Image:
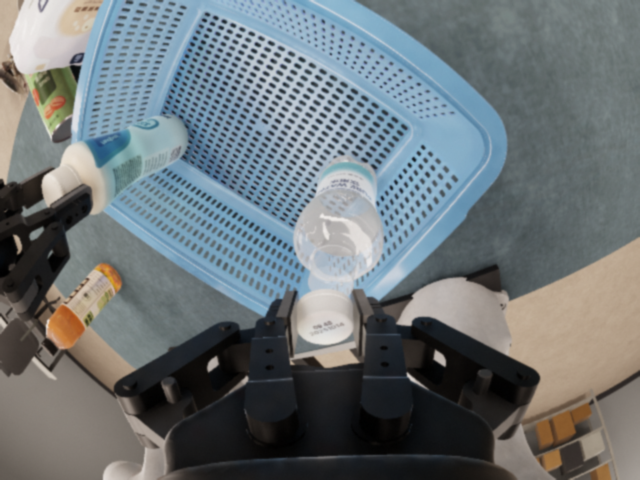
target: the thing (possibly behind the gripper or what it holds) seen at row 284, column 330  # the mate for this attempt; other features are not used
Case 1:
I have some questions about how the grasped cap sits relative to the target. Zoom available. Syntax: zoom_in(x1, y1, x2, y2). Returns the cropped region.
zoom_in(260, 220, 380, 340)
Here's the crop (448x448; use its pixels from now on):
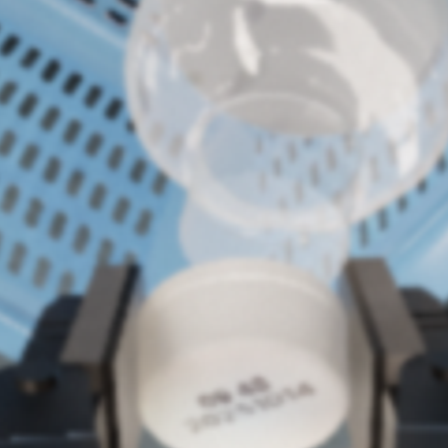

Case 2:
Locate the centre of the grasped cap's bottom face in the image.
(241, 329)

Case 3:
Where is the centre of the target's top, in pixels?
(263, 240)

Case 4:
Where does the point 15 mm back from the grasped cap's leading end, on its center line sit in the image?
(244, 412)

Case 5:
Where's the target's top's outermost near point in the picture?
(276, 173)

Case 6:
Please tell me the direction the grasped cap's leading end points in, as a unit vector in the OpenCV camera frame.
[-0.02, -0.58, 0.81]

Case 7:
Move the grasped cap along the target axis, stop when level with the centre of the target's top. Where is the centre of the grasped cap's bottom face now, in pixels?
(248, 290)

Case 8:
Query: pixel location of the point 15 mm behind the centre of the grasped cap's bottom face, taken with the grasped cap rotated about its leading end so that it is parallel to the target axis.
(226, 408)

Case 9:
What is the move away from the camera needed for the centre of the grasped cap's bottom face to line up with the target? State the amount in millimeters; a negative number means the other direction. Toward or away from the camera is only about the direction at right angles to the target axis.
-10.6

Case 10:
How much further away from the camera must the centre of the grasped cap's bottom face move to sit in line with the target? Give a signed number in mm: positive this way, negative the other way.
-10.6

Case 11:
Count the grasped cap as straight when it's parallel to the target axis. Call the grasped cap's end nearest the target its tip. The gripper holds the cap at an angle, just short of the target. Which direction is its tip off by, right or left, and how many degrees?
Left, 9.8 degrees
